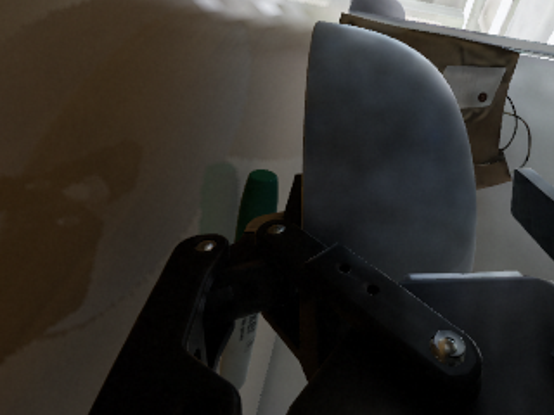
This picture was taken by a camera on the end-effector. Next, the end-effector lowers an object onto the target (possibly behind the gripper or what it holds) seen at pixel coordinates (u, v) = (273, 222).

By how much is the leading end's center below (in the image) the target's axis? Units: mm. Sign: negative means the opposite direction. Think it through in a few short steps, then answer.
Leading end at x=320, y=183, target at x=273, y=222
Gap along the axis ≈ 20.9 mm
Pushed straight on, it lands at x=282, y=176
Its miss has a component of 47.2 px up in the image
Scale that way ≈ 1.94 px/mm
Offset = 47.2 / 1.94 = 24.3 mm
Answer: -24.3
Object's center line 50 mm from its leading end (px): x=410, y=181
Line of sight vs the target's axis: 81 degrees
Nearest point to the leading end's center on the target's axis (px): x=311, y=229
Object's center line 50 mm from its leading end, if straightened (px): x=410, y=199
